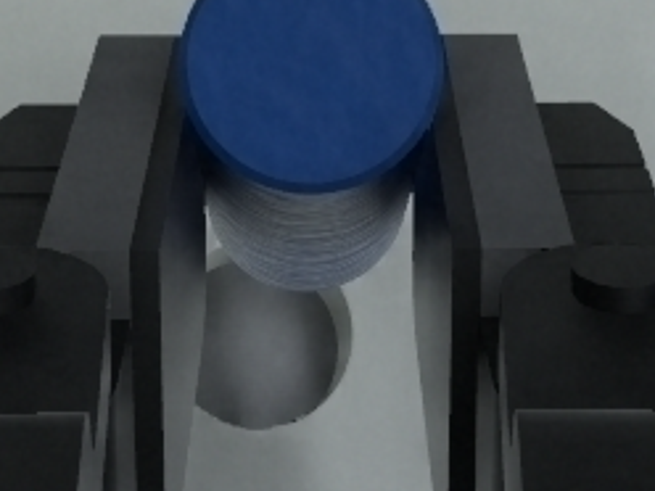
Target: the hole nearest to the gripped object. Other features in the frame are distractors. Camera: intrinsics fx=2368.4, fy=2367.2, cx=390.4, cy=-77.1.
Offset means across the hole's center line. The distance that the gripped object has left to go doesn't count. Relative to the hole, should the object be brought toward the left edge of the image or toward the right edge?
It should be brought toward the left edge.
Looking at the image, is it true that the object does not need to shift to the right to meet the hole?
Yes
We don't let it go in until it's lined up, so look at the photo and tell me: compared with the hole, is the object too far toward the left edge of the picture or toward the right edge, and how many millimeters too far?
Toward the right edge, 1.8 mm
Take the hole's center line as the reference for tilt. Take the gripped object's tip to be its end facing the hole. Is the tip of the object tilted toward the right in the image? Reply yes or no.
yes
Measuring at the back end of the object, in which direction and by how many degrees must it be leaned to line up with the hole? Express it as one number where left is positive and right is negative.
-4°
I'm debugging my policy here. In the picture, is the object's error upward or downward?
Upward
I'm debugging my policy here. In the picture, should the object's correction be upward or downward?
Downward
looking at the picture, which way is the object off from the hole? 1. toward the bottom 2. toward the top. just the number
2
